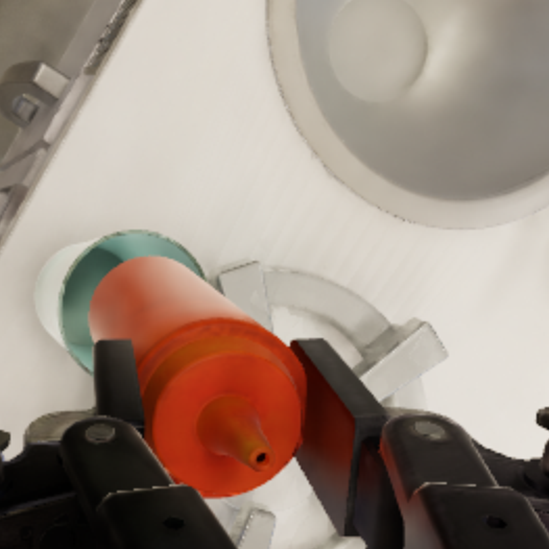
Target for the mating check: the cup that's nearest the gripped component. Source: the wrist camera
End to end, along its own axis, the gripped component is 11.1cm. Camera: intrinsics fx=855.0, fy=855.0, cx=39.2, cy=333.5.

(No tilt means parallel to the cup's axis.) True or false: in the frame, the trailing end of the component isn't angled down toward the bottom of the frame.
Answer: False
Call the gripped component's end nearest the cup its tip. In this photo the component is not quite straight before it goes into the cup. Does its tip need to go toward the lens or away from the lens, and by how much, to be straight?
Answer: Toward the lens, 5°
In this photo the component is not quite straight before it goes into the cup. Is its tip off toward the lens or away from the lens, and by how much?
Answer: Away from the lens, 5°
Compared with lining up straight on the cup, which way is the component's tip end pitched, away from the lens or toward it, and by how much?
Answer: Away from the lens, 5°
